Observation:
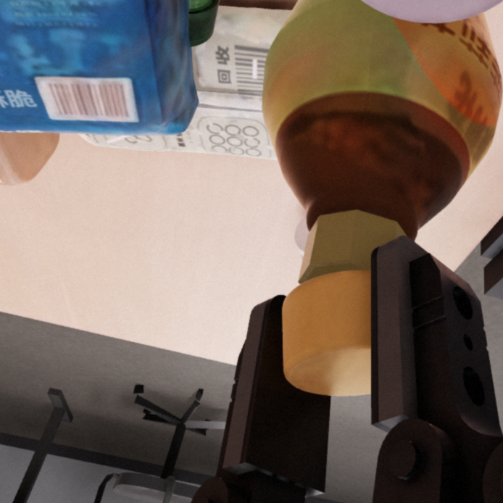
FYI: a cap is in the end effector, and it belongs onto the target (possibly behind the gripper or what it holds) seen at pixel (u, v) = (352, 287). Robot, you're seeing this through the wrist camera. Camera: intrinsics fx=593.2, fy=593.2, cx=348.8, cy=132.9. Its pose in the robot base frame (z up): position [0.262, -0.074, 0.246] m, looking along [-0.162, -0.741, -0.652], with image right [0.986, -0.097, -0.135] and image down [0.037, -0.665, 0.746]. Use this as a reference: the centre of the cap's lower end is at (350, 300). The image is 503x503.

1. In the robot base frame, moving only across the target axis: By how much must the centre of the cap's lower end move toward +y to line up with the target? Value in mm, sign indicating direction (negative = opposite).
-0.3
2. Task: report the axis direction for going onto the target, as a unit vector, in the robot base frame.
[0.00, 0.00, -1.00]
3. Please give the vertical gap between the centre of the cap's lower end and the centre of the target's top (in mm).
3.4 mm
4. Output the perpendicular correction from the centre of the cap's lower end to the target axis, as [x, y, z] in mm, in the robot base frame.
[-0.1, -0.3, 0.0]
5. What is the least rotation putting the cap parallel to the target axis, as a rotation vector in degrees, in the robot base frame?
[-1, -12, 0]
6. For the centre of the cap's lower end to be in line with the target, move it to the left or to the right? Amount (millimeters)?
0.0 mm
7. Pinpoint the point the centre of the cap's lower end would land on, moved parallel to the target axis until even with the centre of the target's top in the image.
(352, 287)
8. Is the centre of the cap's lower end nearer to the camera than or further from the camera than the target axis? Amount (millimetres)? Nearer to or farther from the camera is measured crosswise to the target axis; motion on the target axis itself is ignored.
Nearer, 0.3 mm
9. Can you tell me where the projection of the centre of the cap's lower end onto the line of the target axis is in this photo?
(350, 301)
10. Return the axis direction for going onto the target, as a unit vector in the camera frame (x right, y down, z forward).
[0.13, -0.75, 0.65]
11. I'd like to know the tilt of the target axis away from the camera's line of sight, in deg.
64°
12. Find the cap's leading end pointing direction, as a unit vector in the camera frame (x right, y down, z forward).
[-0.07, -0.75, 0.66]
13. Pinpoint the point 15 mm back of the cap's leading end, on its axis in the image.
(355, 367)
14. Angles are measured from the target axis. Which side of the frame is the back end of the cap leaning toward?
Right
